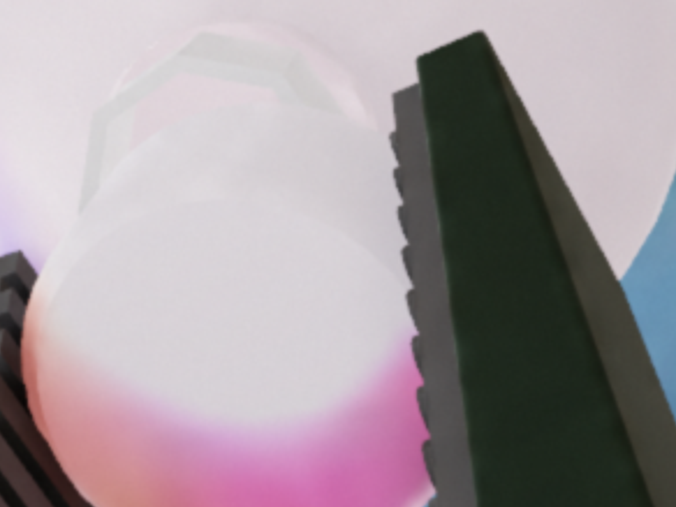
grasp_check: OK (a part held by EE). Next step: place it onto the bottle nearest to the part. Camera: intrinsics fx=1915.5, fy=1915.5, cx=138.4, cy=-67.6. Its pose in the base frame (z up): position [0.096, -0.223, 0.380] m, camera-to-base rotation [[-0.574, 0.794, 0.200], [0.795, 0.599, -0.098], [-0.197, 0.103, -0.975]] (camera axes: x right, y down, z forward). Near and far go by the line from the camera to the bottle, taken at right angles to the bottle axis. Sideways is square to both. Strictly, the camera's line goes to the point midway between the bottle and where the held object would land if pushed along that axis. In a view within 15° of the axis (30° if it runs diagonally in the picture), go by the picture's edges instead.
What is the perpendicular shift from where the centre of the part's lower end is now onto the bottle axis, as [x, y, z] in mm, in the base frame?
[4.4, -7.3, 0.0]
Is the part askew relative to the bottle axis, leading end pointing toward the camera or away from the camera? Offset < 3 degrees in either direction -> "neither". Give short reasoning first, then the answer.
Leading end at [274, 289]
10 mm back along its center line: [251, 346]
If it were straight, that would be at [253, 334]
The difference has a component of 10.8 px away from the camera
At about 15.15 px/mm, that's 10.8 / 15.15 = 0.7 mm
Its tail end leans asin(0.7 / 10) = 4° that way, so its leading end points toward the camera
=> Toward
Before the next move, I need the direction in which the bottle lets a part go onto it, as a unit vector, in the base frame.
[0.00, 0.00, -1.00]
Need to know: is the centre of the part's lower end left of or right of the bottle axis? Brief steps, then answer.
Leading end at [274, 289], bottle at [209, 188]
Gap along the axis ≈ 24.9 mm
Pushed straight on, it lands at [313, 201]
Its miss has a component of 97.1 px right
Scale that way ≈ 12.43 px/mm
Offset = 97.1 / 12.43 = 7.8 mm
=> Right
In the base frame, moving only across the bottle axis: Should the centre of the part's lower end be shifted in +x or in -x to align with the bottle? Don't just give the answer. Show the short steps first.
Move right ≈ -7.8 mm, along [-0.13, 0.99, 0.00]
Move away from the camera ≈ 3.4 mm, along [0.99, 0.13, 0.00]
x: -7.8 × -0.13 + 3.4 × 0.99 = 4.4 mm
=> +x
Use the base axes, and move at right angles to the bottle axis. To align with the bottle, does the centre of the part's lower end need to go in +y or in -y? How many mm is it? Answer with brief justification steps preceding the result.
Move right ≈ -7.8 mm, along [-0.13, 0.99, 0.00]
Move away from the camera ≈ 3.4 mm, along [0.99, 0.13, 0.00]
y: -7.8 × 0.99 + 3.4 × 0.13 = -7.3 mm
=> -y, 7.3 mm
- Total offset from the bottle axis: 8.5 mm
